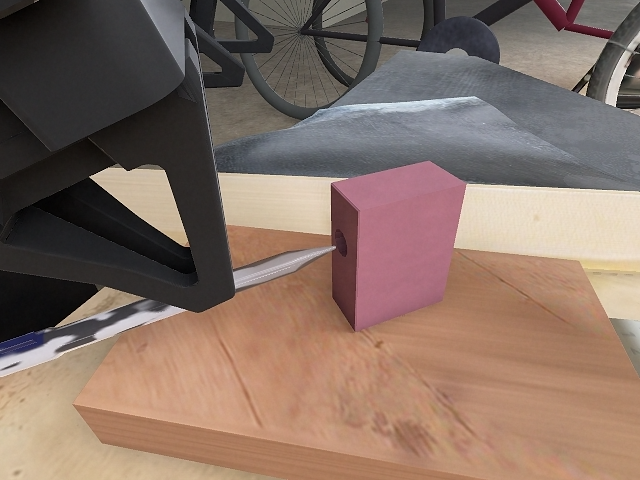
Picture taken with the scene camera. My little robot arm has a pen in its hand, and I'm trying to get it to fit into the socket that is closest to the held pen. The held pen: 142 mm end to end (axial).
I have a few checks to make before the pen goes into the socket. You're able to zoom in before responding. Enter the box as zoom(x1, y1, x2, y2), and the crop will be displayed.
zoom(250, 210, 380, 340)
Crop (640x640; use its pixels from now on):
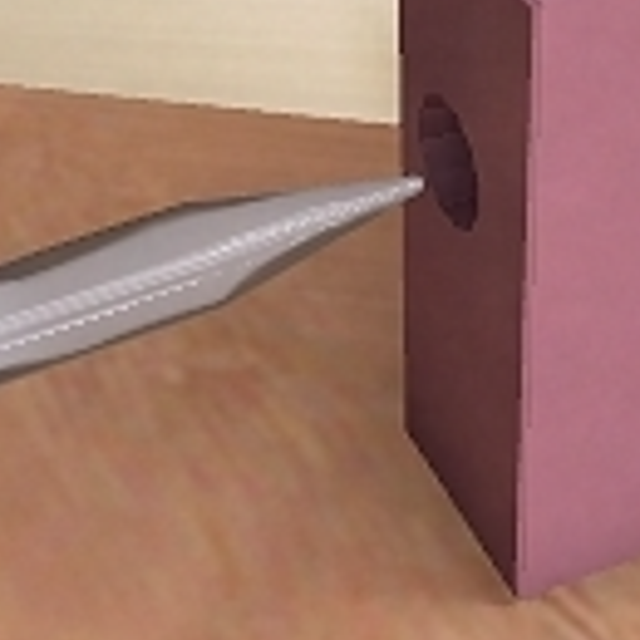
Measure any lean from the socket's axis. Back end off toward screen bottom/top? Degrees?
Toward screen bottom, 3°
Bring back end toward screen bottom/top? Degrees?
Toward screen top, 3°
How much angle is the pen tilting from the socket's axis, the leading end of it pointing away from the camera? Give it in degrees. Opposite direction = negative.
-14
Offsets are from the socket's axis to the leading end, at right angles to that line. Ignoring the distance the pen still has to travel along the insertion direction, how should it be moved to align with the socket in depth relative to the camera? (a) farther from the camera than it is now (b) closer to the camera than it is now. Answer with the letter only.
a
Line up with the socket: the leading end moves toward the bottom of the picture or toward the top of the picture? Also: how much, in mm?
Up, 0.8 mm
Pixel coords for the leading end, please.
(421, 182)
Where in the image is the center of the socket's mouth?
(448, 162)
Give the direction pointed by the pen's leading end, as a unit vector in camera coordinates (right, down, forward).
[0.95, -0.32, 0.07]
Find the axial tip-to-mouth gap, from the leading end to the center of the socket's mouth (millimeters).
4.7 mm
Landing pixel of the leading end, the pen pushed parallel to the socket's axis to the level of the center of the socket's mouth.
(481, 165)
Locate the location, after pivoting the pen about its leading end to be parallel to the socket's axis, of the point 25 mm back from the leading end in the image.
(80, 277)
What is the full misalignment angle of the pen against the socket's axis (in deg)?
14°
